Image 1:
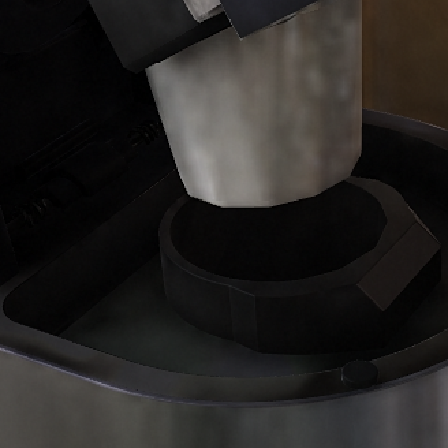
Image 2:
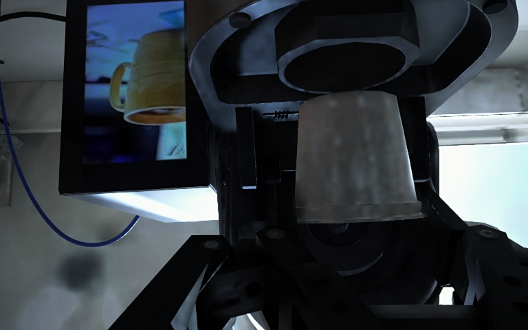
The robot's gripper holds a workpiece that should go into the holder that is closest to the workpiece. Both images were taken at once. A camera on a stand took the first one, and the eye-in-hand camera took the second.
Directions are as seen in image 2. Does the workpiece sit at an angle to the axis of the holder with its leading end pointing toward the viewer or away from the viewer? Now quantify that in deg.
6° toward
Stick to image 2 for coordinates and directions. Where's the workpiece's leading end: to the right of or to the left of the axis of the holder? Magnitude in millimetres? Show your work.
Leading end at [347, 102], holder at [343, 69]
Gap along the axis ≈ 13.3 mm
Pushed straight in, it lands at [344, 70]
Its miss has a component of 0.6 px to the right
Scale that way ≈ 2.63 px/mm
Offset = 0.6 / 2.63 = 0.2 mm
Answer: 0.2 mm right
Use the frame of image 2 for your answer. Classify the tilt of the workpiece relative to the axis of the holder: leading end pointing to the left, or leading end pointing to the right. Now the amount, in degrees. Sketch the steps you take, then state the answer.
Leading end at [347, 102]
30 mm back along its center line: [352, 180]
If it were straight, that would be at [355, 179]
The difference has a component of 2.9 px to the left
At about 2.74 px/mm, that's 2.9 / 2.74 = 1.1 mm
Its rear end leans asin(1.1 / 30) = 2° that way, so its leading end points to the right
Answer: 2° right
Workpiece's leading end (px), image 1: [270, 169]
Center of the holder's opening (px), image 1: [278, 224]
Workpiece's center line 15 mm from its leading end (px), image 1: [260, 102]
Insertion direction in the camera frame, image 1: [0.03, 0.87, 0.50]
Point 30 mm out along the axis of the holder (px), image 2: [351, 144]
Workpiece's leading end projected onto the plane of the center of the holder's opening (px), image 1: [274, 224]
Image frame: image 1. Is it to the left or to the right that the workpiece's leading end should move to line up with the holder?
Right
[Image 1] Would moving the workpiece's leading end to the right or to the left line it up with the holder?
Right
